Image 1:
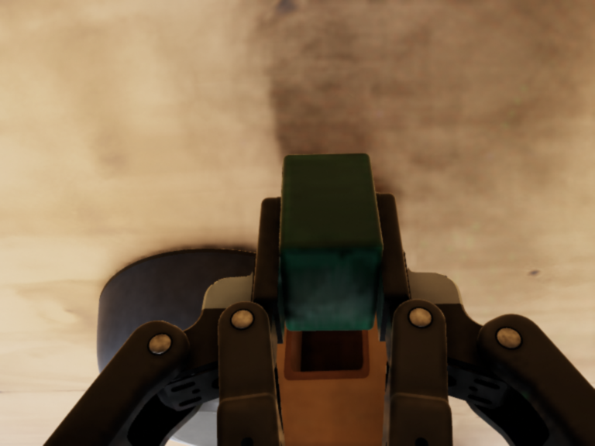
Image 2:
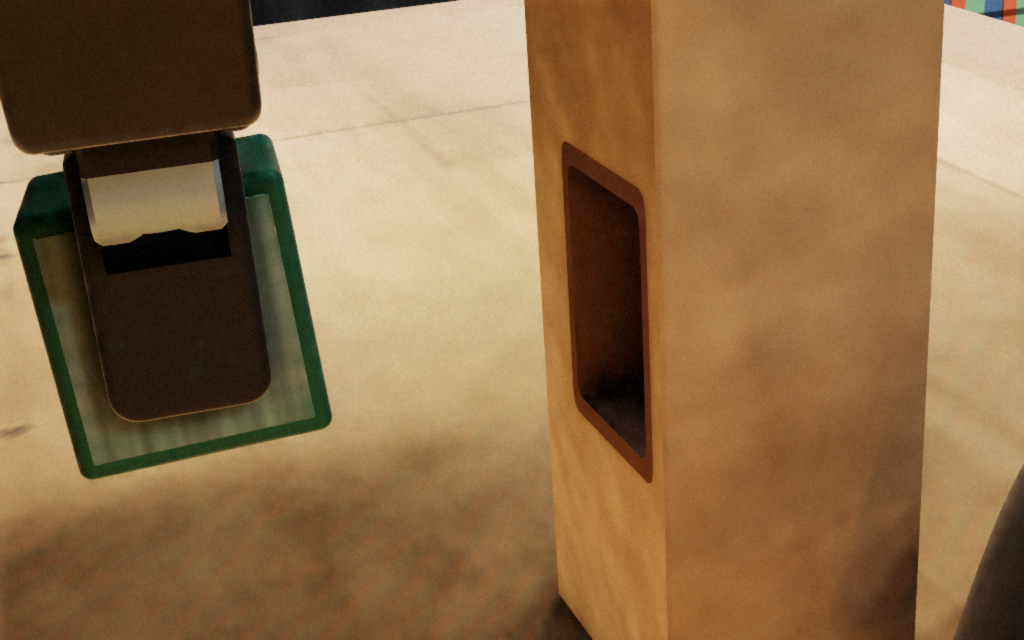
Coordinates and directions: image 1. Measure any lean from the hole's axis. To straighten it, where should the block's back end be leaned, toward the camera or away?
It should be leaned toward the camera.
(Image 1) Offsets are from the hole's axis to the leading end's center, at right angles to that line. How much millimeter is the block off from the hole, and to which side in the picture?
3.6 mm to the right
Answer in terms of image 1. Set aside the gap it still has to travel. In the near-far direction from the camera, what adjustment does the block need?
Move it farther from the camera.
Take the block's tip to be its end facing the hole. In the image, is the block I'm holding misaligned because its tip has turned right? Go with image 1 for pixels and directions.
No
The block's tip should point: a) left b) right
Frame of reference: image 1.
b
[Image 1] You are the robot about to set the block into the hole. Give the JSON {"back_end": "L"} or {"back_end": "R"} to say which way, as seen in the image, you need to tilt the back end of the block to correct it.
{"back_end": "L"}
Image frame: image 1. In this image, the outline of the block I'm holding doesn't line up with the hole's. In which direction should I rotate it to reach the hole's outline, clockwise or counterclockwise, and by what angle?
Clockwise, 3°.
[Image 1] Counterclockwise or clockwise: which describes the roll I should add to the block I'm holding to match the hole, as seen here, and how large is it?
Clockwise, 3°.
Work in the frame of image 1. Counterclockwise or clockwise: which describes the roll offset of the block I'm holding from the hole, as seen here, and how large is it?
Counterclockwise, 3°.
